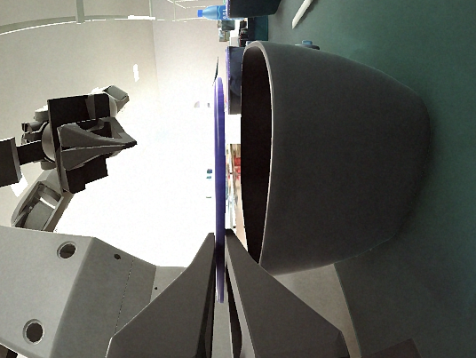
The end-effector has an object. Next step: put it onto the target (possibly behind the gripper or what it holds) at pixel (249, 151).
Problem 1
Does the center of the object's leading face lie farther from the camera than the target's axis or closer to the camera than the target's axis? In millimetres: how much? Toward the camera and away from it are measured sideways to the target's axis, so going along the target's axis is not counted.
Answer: Hard to tell from this view: probably between 10.0 mm closer and 11.0 mm farther. A closer look or another angle would help.

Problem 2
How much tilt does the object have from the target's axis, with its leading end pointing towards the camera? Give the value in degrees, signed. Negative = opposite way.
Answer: -1

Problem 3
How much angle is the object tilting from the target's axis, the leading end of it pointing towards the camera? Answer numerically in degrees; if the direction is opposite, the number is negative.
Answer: -1

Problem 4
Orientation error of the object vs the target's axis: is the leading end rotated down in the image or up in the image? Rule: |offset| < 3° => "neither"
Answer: neither

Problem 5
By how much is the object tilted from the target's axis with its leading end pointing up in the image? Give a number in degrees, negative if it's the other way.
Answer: -1

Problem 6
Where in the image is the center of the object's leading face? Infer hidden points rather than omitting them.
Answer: [222, 183]

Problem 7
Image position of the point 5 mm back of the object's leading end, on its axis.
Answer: [215, 183]

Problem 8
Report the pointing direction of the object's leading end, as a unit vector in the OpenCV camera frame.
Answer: [1.00, -0.01, 0.00]

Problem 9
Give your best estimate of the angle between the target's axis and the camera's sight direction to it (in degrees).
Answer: 83°

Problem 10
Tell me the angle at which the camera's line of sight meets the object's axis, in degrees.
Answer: 89°

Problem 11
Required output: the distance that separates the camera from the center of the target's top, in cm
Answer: 16.3 cm

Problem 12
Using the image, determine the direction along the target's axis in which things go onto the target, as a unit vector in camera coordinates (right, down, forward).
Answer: [1.00, -0.02, -0.02]

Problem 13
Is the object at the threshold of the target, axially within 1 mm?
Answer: no

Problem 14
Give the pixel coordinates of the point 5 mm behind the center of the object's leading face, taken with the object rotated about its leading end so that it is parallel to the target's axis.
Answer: [215, 183]

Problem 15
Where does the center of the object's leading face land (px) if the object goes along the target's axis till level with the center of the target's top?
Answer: [248, 183]

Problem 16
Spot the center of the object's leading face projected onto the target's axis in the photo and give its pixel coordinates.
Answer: [222, 151]
